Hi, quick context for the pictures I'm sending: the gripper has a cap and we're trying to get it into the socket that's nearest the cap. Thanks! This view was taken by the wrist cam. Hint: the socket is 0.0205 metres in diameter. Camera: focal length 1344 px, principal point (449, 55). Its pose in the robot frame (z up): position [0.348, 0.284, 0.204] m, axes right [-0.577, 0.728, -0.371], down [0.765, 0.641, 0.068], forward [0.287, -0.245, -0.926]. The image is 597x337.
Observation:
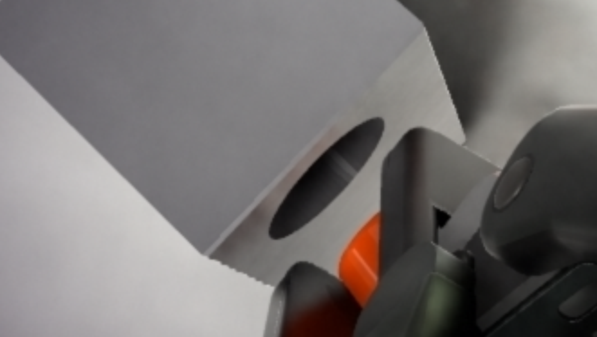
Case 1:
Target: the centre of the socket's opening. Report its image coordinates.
(327, 178)
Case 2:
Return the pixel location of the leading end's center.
(388, 232)
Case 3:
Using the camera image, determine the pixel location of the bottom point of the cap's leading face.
(339, 277)
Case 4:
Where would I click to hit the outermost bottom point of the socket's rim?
(271, 238)
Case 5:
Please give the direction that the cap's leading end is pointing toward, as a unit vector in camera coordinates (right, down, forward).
[-0.65, -0.65, 0.39]
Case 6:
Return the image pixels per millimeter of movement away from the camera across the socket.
2.0
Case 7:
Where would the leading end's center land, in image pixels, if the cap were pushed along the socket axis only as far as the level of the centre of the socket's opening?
(333, 181)
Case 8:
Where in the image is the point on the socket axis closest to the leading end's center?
(383, 230)
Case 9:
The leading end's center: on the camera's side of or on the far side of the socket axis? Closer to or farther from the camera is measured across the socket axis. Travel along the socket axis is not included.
far side
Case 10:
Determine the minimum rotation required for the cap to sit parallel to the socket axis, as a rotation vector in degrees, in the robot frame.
[-9, 0, 1]
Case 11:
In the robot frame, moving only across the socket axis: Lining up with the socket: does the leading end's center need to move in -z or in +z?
+z
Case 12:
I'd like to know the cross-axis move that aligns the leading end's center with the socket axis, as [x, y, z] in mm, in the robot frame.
[-1.0, 0.0, 2.8]
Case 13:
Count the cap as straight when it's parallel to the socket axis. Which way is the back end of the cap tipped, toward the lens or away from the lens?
Toward the lens
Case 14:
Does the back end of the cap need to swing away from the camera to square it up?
Yes
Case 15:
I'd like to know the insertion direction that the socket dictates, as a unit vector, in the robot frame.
[0.00, -1.00, 0.00]
